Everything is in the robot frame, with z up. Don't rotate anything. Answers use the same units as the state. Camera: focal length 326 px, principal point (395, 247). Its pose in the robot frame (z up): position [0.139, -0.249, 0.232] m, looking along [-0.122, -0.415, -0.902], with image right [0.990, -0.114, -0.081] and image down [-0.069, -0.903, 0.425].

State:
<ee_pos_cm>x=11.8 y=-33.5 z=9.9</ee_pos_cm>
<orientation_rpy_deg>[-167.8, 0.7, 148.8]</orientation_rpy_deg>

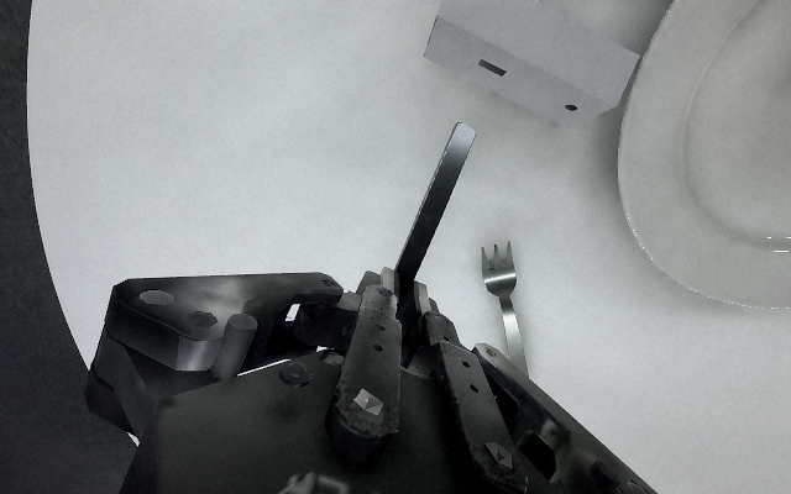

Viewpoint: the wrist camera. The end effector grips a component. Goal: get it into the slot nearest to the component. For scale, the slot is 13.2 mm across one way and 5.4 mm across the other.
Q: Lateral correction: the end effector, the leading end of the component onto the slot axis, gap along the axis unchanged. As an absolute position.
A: x=11.8 y=-33.4 z=10.2
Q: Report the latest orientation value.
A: [-167.8, 0.7, 148.8]
